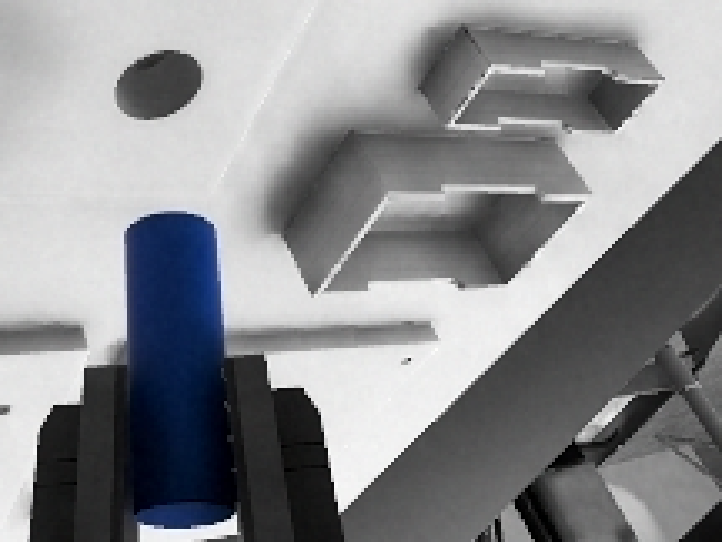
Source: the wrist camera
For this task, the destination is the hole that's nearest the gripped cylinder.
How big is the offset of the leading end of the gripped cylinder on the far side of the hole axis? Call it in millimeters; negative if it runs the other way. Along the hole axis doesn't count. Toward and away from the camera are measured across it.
+5.0
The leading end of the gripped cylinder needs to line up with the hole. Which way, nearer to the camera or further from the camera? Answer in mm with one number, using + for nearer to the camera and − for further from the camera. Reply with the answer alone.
+5.0
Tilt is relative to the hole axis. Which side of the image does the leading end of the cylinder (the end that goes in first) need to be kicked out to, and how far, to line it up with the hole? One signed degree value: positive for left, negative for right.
16°
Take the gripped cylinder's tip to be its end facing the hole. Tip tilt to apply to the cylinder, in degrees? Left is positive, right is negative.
+16°
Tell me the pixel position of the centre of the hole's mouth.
(158, 86)
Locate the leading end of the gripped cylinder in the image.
(170, 233)
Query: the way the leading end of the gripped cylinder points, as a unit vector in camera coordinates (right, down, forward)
[-0.04, -0.88, 0.47]
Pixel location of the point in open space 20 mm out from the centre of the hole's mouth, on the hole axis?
(192, 165)
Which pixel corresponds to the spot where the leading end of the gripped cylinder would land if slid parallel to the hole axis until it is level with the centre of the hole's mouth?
(125, 120)
